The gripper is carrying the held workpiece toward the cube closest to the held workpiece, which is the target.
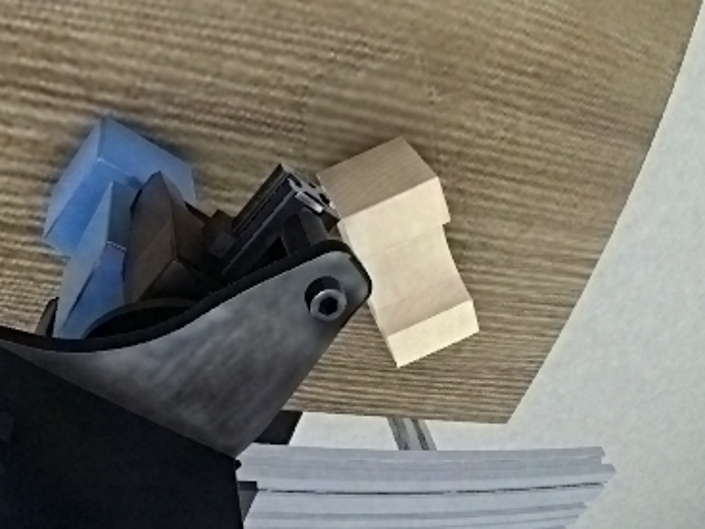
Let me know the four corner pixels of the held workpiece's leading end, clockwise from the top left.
[112, 177], [221, 227], [164, 317], [60, 274]
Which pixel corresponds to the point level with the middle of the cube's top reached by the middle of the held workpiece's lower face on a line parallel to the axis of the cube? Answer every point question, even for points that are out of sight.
[139, 229]
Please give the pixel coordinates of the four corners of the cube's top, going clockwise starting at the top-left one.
[97, 155], [200, 213], [138, 293], [39, 241]
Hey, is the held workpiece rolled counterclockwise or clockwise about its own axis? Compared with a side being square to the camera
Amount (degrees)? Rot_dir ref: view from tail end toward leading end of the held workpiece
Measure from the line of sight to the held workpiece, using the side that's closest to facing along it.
clockwise, 27°
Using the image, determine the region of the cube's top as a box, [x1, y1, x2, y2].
[39, 155, 200, 293]
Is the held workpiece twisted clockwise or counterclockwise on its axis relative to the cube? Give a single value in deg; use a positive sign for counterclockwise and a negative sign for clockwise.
6
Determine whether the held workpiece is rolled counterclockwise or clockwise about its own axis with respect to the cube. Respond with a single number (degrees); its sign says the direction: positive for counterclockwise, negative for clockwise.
6
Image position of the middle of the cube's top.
[119, 228]
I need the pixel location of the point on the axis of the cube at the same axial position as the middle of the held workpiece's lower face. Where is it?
[118, 250]
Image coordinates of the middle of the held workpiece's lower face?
[139, 251]
